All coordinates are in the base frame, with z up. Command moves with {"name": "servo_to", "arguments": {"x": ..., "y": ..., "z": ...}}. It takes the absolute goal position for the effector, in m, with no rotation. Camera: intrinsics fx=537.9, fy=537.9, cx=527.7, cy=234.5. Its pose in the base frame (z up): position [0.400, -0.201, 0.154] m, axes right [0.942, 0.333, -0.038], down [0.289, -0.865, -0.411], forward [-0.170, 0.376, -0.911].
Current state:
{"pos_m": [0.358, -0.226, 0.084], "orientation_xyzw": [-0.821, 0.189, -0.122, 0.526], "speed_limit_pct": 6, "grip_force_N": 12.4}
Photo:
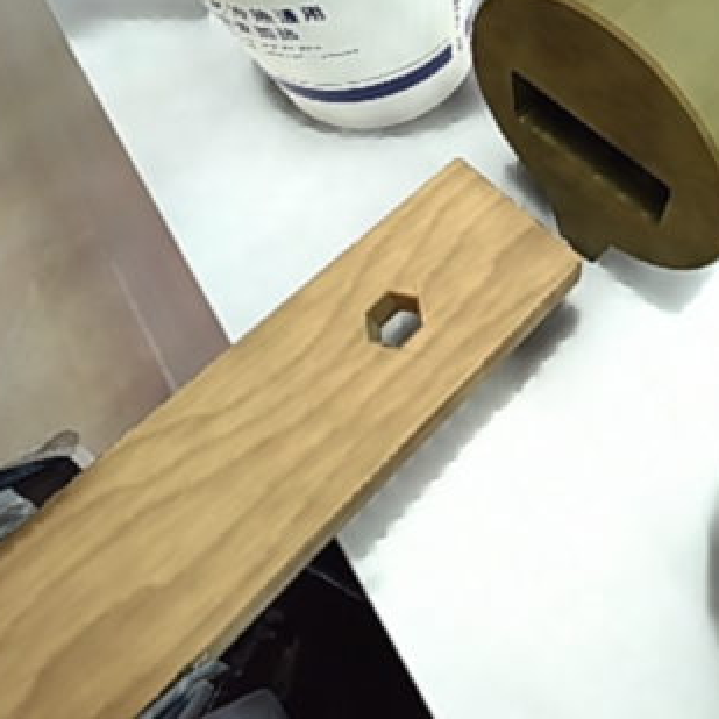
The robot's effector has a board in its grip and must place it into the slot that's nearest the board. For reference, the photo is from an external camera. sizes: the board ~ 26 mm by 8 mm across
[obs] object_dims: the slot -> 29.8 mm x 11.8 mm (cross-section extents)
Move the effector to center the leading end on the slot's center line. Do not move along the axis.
{"name": "servo_to", "arguments": {"x": 0.359, "y": -0.227, "z": 0.090}}
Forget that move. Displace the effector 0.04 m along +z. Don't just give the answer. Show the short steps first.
Now at [0.358, -0.226, 0.084]
Move by [0.000, 0.000, 0.040]
x: 0.358 + 0.000 = 0.358
y: -0.226 + 0.000 = -0.226
z: 0.084 + 0.040 = 0.124
So: {"name": "servo_to", "arguments": {"x": 0.358, "y": -0.226, "z": 0.124}}
